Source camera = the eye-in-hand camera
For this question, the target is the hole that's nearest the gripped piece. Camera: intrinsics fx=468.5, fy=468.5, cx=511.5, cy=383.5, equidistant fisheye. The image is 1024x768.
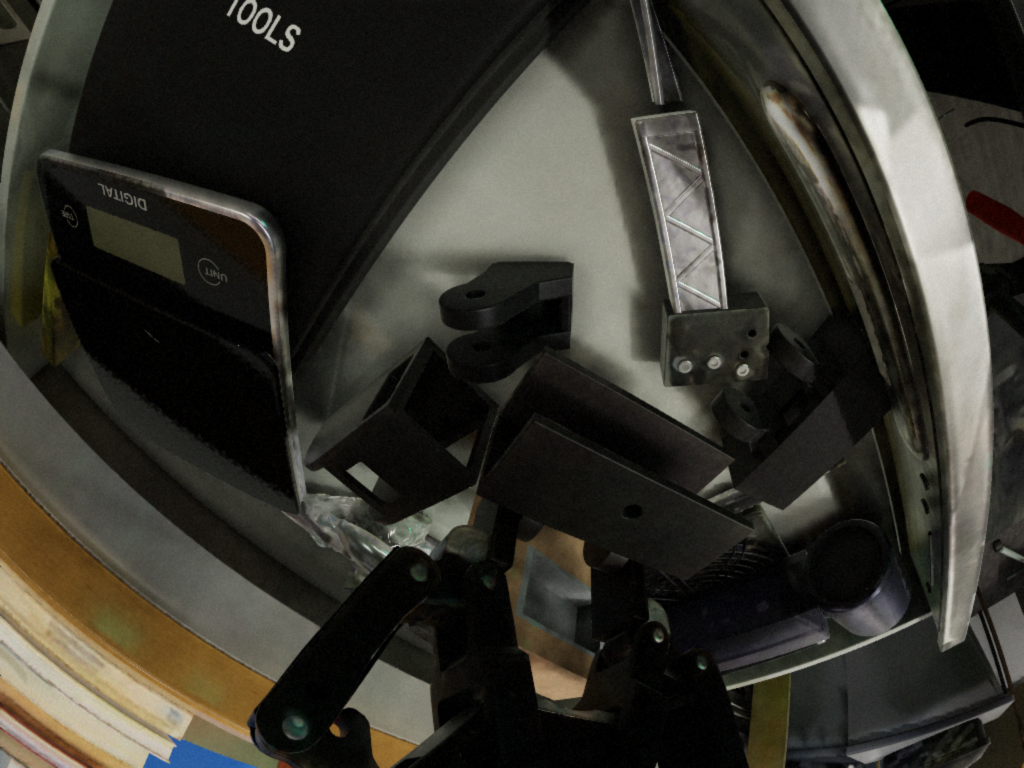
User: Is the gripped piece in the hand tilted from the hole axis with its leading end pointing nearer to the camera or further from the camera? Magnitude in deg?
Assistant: Further, 14 degrees
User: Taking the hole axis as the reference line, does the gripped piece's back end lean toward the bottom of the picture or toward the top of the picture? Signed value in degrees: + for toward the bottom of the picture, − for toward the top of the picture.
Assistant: -12
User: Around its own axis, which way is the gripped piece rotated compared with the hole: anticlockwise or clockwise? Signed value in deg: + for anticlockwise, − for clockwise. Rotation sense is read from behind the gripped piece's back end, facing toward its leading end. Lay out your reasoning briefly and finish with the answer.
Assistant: Across its leading end, its midline runs from (500, 518) to (599, 559)
Matched to the hole, that would run from (500, 517) to (599, 560)
So it's rolled about 1° anticlockwise
=> 1
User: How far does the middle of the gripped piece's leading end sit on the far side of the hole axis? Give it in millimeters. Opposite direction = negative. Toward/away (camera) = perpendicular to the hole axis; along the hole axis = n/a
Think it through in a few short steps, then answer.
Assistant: Leading end at (552, 540), hole at (567, 606)
Gap along the axis ≈ 9.0 mm
Pushed straight in, it lands at (532, 548)
Its miss has a component of 13.5 px nearer to the camera
Scale that way ≈ 1.63 px/mm
Offset = 13.5 / 1.63 = 8.3 mm
=> -8.3
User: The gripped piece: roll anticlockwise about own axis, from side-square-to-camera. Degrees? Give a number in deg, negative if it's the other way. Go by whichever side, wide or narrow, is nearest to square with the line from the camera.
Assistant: 35
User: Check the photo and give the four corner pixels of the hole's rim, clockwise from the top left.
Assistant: (533, 551), (602, 600), (599, 656), (522, 613)
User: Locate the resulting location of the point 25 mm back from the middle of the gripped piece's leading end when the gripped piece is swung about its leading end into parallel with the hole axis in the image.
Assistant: (611, 515)
